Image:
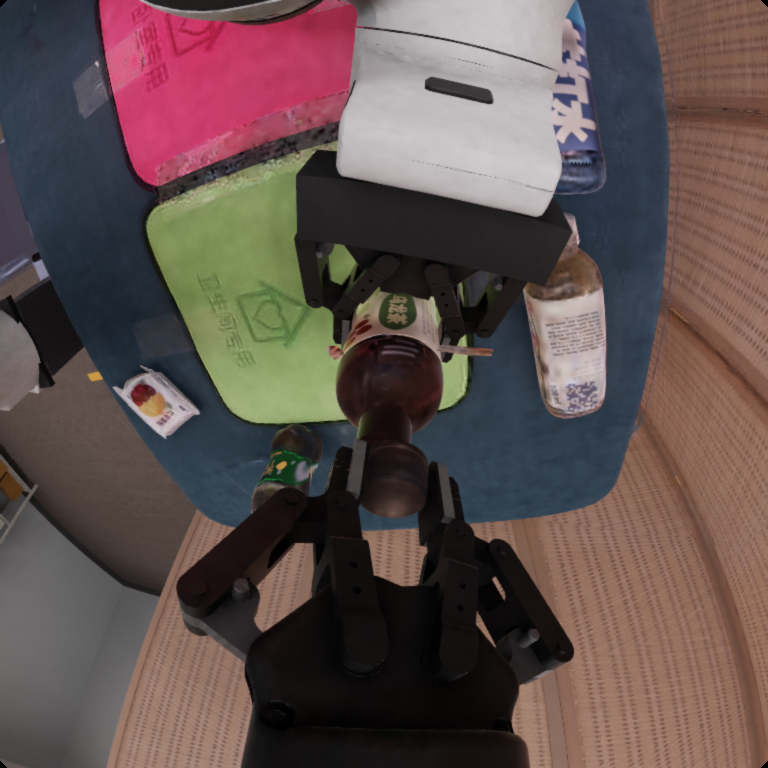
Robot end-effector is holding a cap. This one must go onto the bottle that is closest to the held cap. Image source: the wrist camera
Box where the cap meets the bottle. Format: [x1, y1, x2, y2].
[310, 400, 460, 550]
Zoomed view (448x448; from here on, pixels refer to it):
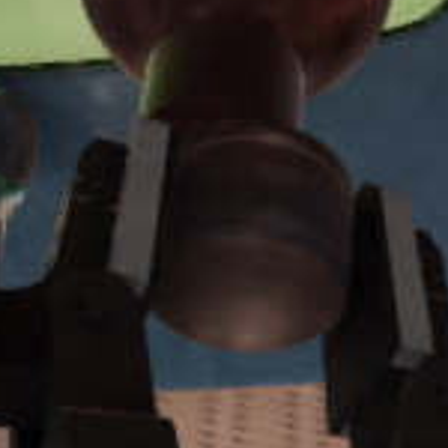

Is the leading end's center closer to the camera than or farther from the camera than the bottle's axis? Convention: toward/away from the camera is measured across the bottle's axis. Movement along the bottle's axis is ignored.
farther

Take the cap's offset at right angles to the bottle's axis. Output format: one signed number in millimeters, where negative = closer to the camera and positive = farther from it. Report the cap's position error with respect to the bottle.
2.4

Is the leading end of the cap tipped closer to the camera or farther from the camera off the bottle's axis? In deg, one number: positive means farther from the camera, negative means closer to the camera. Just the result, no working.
-0.2

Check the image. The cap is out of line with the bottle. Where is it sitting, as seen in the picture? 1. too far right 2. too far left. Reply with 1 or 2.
1

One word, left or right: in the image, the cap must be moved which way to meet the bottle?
left

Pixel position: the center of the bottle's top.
(216, 157)

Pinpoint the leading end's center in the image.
(253, 187)

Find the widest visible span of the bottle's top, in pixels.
169

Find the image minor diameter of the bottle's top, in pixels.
112

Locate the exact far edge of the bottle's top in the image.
(212, 211)

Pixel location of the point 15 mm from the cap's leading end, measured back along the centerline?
(246, 260)

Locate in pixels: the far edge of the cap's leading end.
(246, 248)

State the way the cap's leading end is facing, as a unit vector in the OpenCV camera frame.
[0.09, -0.60, 0.80]

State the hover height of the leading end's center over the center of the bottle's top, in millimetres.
3.7

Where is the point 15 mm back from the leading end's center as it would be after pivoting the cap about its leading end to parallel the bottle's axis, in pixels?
(247, 260)

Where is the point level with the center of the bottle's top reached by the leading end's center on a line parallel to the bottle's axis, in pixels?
(254, 170)
